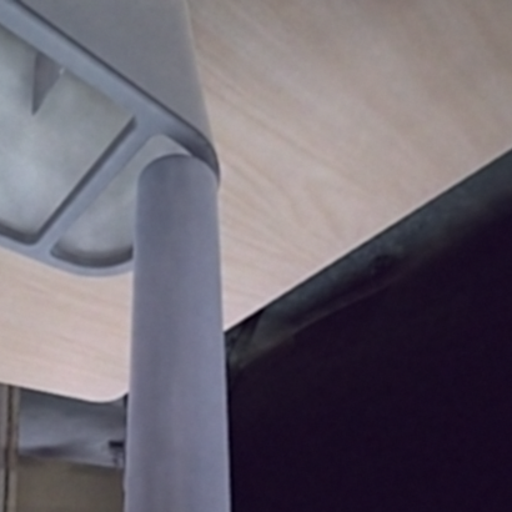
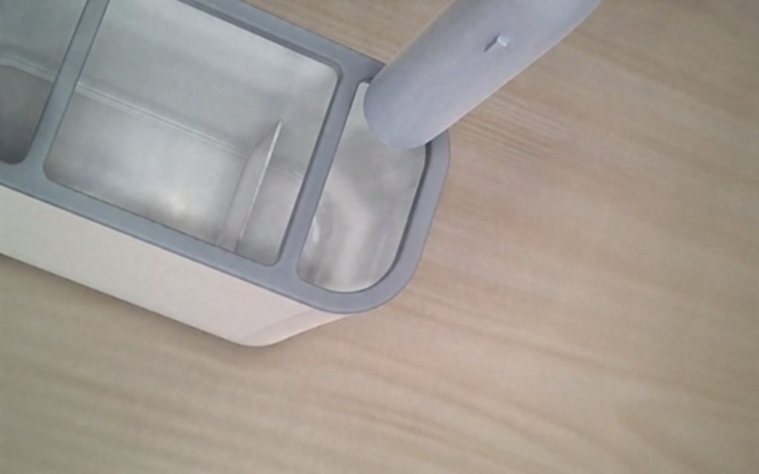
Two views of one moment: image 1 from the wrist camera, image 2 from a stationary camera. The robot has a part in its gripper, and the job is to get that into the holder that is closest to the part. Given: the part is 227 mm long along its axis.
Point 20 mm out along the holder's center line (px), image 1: (132, 266)
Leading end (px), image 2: (402, 109)
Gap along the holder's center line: 5 mm
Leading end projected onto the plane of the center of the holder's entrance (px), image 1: (175, 171)
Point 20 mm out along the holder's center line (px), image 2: (395, 176)
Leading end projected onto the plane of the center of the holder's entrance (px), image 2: (395, 113)
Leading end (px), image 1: (177, 184)
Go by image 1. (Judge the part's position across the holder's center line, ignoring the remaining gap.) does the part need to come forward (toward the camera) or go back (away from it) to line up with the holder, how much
back, 19 mm
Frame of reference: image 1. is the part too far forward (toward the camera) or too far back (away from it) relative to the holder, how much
too far forward, 19 mm
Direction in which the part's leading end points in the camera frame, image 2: [-0.25, 0.15, 0.96]
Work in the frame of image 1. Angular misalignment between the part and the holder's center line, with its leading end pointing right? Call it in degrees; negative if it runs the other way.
4.9
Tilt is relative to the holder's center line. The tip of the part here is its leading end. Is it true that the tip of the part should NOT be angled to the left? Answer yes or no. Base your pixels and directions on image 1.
no
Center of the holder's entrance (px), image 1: (129, 219)
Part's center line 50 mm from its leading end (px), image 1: (177, 325)
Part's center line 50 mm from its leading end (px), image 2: (452, 65)
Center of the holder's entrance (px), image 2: (373, 190)
